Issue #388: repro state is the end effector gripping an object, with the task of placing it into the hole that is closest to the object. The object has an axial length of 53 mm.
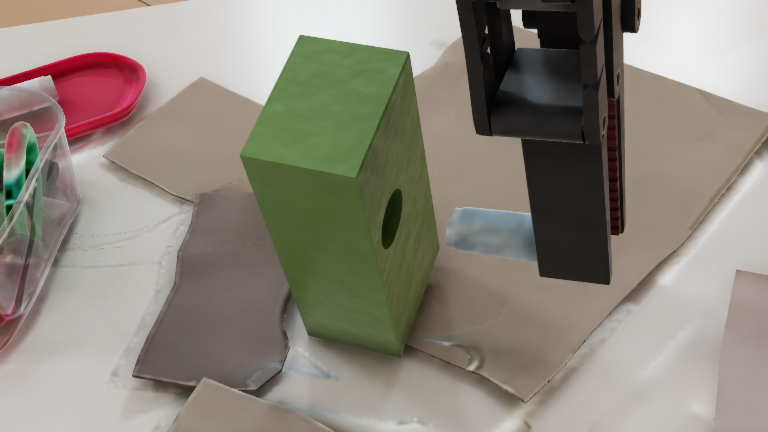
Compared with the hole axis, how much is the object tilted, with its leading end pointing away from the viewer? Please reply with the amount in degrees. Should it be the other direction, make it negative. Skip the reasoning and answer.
5

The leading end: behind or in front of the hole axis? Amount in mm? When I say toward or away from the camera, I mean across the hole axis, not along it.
in front, 1.4 mm

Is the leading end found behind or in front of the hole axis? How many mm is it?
in front, 1.4 mm

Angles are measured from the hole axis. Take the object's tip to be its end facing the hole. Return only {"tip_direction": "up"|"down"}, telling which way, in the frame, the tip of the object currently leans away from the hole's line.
{"tip_direction": "down"}

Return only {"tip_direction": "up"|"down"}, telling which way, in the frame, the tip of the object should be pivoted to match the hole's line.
{"tip_direction": "up"}

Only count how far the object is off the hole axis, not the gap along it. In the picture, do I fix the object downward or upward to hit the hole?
Fix it downward in the picture.
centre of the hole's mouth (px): (392, 218)
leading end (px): (451, 227)
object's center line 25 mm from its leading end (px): (522, 236)
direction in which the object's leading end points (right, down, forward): [-0.93, -0.11, 0.36]
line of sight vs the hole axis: 74 deg
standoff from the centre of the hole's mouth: 21.6 mm
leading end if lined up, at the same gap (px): (451, 230)
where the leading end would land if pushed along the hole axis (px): (391, 215)
